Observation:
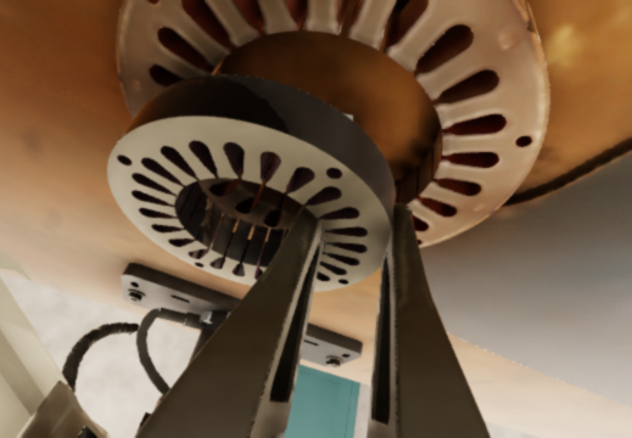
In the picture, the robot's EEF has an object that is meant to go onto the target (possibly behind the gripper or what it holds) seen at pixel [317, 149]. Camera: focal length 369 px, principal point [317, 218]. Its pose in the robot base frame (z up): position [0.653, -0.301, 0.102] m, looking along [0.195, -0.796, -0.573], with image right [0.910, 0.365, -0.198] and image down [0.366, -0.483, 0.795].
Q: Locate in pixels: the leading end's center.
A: [265, 188]
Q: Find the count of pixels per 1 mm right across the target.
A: 3.1
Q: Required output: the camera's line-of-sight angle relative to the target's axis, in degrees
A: 45°
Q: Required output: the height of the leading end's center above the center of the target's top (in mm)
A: 9.7 mm
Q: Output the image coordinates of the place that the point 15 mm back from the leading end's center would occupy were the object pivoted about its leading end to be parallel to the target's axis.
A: [251, 223]
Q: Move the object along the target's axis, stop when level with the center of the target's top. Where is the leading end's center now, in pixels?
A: [272, 168]
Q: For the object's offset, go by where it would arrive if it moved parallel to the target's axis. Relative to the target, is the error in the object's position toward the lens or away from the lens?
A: Away from the lens
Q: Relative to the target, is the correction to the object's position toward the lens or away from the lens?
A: Toward the lens
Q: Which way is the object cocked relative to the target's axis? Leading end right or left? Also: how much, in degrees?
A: Left, 1°
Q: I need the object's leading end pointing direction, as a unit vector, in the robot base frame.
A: [-0.02, 0.00, -1.00]
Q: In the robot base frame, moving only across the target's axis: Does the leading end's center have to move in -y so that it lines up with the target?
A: No
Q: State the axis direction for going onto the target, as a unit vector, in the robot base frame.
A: [0.00, 0.00, -1.00]
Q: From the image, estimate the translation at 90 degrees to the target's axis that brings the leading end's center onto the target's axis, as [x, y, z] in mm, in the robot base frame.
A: [10.7, 17.3, 0.0]
